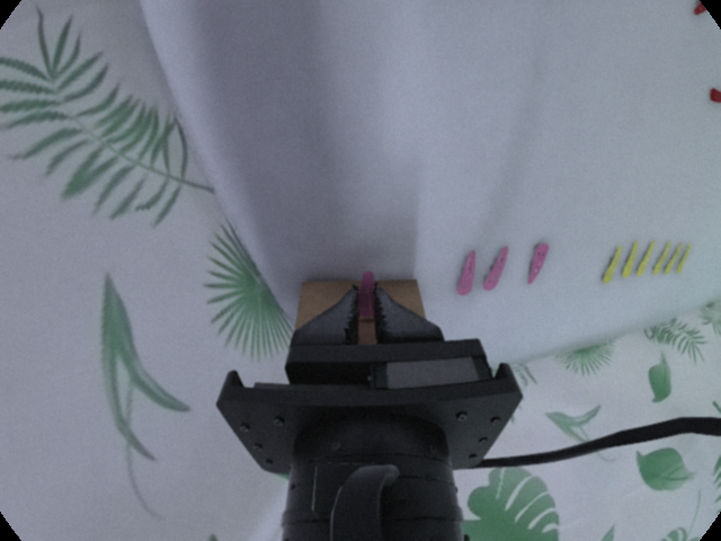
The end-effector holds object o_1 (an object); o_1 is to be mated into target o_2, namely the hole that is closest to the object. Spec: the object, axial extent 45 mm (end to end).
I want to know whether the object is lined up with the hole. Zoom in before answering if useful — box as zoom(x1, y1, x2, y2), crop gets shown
zoom(300, 230, 420, 350)
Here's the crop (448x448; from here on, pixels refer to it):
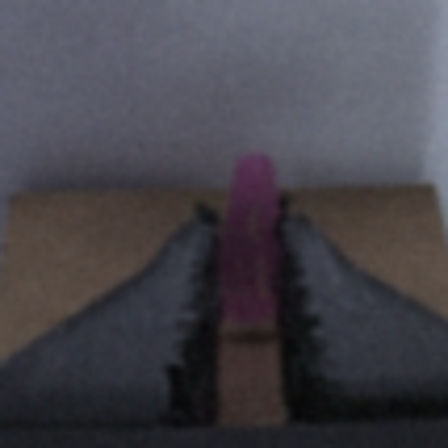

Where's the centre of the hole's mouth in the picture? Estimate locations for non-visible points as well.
[246, 338]

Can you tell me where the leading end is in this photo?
[247, 321]

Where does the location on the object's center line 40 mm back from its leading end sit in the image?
[254, 182]

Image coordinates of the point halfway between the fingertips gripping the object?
[247, 241]

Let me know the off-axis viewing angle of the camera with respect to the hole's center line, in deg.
40°

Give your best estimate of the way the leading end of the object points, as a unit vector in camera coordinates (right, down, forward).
[-0.01, 0.64, 0.77]

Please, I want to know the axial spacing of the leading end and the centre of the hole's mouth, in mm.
7 mm

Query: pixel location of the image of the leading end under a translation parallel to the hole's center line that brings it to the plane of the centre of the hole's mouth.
[247, 347]

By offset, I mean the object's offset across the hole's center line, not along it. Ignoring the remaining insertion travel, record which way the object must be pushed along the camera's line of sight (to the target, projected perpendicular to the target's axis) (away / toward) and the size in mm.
Away, 2 mm

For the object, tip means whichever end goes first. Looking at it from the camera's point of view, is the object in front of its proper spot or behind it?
front

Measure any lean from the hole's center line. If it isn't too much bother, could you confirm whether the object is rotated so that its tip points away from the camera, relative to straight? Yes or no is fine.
Yes

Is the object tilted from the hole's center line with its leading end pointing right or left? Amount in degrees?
Left, 1°
